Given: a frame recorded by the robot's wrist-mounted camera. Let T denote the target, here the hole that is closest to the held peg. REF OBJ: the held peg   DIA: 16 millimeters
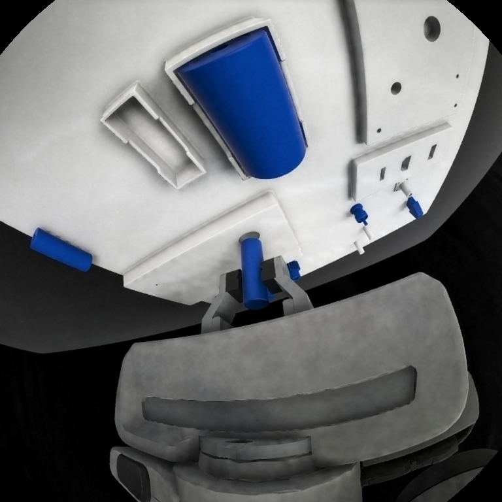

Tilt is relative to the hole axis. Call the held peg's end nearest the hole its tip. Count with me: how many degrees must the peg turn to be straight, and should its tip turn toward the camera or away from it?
12 degrees, toward the camera.
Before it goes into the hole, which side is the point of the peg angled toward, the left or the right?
It's angled toward the right.
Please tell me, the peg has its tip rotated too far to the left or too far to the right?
Too far to the right.
